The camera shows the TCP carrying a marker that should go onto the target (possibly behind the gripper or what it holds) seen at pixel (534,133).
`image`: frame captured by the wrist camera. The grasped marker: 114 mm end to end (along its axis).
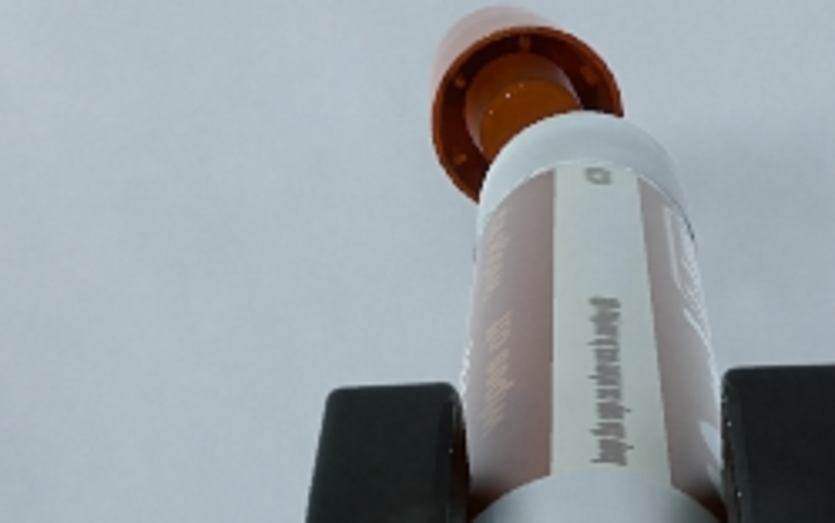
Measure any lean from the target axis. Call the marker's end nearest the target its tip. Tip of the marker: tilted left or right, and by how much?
Right by 7°
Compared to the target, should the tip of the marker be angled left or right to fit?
Left.
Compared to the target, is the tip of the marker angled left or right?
Right.
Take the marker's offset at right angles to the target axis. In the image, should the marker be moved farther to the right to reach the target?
No
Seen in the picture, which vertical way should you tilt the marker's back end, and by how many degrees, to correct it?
Up, 2°
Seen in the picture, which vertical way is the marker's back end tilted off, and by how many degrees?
Down, 2°
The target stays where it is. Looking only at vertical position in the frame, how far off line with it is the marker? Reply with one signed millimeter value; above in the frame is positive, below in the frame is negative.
-2.3 mm
